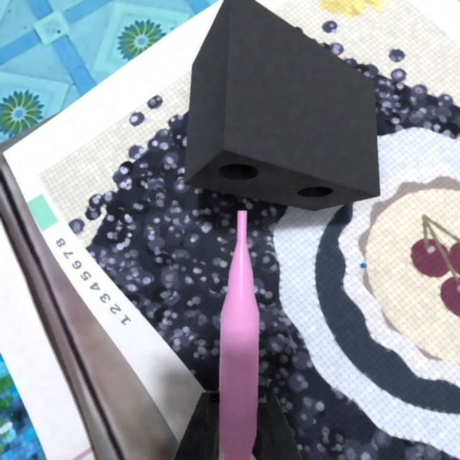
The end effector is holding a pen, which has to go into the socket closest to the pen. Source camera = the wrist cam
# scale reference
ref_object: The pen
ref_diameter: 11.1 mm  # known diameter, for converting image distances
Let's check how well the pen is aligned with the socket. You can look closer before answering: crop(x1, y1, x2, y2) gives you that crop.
crop(140, 120, 390, 370)
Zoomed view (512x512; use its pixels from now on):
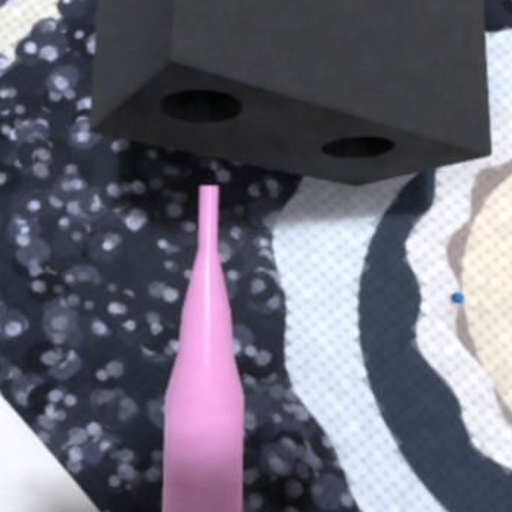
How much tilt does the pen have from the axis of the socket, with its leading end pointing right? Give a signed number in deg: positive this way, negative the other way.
-1
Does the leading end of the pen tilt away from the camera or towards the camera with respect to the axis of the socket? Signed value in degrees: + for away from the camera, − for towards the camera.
-6
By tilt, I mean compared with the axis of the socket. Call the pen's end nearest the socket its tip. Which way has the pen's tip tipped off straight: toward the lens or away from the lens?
Toward the lens, by 6°.
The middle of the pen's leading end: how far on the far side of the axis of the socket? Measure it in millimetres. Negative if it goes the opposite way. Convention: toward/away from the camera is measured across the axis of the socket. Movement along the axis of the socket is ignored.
-3
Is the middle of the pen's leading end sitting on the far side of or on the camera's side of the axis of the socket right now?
camera's side
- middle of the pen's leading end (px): (209, 186)
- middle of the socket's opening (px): (200, 107)
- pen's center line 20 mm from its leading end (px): (206, 325)
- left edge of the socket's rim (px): (158, 106)
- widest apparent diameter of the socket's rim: 85 px
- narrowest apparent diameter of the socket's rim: 33 px
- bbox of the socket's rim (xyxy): [158, 89, 243, 122]
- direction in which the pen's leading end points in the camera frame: [0.02, -1.00, 0.05]
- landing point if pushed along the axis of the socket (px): (211, 99)
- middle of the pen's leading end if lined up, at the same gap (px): (197, 190)
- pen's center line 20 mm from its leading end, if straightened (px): (204, 326)
